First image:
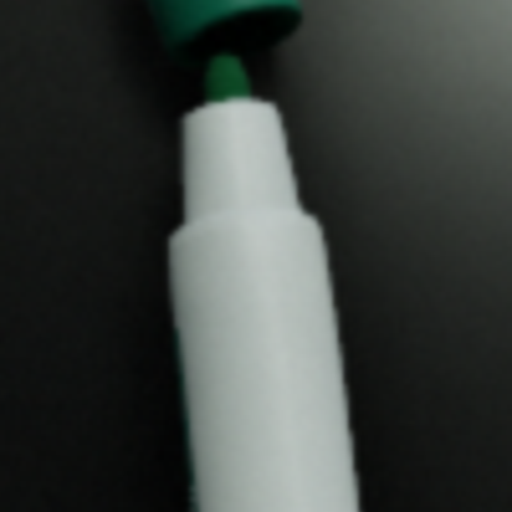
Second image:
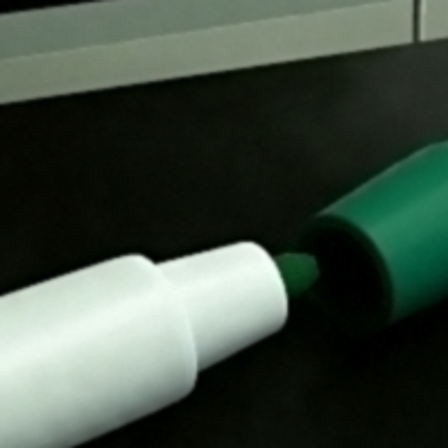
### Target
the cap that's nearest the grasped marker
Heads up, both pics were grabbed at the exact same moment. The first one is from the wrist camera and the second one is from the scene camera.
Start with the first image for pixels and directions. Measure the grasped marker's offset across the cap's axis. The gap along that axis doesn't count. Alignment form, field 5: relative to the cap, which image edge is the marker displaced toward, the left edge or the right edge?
Left edge
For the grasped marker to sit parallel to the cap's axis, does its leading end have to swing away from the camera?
No
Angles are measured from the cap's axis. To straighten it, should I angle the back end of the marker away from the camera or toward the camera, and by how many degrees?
Away from the camera, 2 degrees
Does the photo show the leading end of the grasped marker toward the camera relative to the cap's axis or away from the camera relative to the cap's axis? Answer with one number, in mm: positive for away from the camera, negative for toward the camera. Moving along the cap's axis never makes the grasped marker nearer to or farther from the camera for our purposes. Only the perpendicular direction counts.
-2
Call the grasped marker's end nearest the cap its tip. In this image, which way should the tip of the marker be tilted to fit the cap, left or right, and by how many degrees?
Left, 9 degrees
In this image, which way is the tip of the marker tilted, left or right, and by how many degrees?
Right, 9 degrees
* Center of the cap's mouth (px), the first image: (237, 38)
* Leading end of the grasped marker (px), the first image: (223, 59)
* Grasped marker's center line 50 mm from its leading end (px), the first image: (273, 489)
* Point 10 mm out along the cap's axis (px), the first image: (260, 116)
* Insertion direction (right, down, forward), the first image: [-0.26, -0.93, 0.27]
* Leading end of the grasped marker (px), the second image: (312, 266)
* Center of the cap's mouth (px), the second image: (341, 276)
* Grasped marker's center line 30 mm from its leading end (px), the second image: (86, 353)
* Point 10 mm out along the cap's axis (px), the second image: (280, 311)
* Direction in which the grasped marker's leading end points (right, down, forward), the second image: [0.86, -0.34, 0.39]
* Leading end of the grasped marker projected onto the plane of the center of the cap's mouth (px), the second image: (327, 258)
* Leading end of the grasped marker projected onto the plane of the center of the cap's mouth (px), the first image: (217, 39)
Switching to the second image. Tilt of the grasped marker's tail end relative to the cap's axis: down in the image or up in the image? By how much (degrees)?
Up, 7°
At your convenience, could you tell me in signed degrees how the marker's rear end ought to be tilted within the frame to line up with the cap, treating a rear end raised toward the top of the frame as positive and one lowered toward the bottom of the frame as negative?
-7°
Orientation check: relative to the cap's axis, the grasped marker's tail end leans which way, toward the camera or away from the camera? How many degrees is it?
Away, 6°
